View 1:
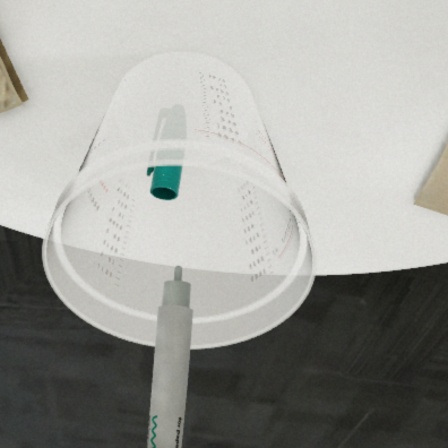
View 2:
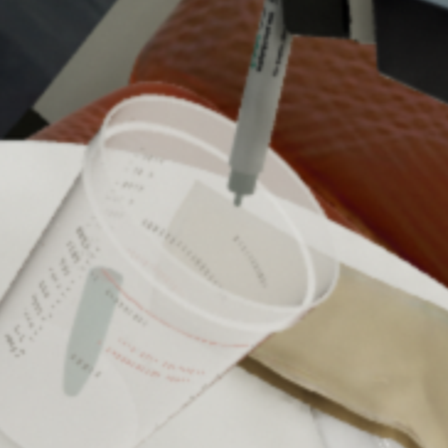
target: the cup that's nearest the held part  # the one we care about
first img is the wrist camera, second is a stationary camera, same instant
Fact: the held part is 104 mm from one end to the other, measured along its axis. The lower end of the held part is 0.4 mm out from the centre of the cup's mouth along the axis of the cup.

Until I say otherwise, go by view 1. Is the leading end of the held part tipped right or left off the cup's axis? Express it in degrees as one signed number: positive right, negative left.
1

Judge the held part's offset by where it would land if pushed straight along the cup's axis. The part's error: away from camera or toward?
Toward the camera.

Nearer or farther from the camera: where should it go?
farther

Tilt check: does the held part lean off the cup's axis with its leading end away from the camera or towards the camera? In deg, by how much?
towards, 25°

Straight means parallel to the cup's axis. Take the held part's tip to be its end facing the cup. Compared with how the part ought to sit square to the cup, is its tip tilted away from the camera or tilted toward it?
Toward it
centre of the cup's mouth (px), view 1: (178, 272)
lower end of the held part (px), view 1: (178, 265)
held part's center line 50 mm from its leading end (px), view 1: (167, 413)
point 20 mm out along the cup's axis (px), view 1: (176, 318)
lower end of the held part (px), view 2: (236, 206)
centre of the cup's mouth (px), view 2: (226, 199)
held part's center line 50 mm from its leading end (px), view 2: (267, 70)
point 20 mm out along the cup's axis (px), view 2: (260, 159)
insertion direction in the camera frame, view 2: [-0.65, 0.64, 0.41]
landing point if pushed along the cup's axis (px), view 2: (236, 207)
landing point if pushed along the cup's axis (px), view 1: (178, 264)
